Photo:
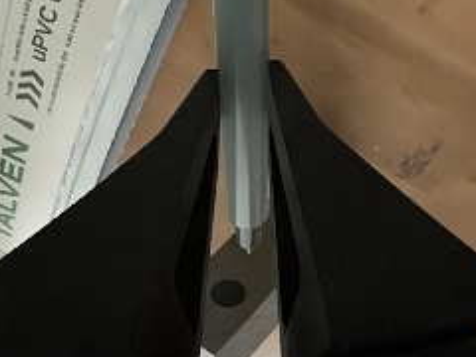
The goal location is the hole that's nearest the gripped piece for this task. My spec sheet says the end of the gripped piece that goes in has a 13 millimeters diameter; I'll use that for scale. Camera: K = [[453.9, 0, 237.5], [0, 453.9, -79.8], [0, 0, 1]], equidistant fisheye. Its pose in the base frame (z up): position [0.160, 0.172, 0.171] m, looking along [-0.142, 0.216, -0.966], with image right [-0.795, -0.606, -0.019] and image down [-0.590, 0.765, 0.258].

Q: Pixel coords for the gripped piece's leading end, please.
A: (249, 251)

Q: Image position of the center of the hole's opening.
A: (228, 293)

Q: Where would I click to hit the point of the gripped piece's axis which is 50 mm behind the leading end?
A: (246, 159)

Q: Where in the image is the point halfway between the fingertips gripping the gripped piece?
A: (243, 82)

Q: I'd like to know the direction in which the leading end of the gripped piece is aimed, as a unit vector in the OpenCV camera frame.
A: [0.03, 0.97, 0.26]

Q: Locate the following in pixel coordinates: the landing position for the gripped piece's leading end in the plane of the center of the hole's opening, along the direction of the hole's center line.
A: (248, 296)

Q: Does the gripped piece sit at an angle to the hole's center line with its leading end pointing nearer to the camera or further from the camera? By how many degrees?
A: 0°

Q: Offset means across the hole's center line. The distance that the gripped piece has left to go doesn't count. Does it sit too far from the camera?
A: No.

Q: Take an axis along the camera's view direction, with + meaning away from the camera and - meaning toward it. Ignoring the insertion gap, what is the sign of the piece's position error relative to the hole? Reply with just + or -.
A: -

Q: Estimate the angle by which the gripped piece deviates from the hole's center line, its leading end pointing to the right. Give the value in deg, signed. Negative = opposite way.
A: 1

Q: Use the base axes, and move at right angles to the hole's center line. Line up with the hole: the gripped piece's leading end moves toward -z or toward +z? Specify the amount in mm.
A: -z, 2 mm

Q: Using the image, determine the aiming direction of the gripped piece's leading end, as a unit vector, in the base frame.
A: [-0.63, 0.78, 0.00]

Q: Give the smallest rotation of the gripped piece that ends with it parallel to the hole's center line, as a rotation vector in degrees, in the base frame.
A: [0, 0, -1]

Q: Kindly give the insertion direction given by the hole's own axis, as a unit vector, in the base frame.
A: [-0.61, 0.79, 0.00]
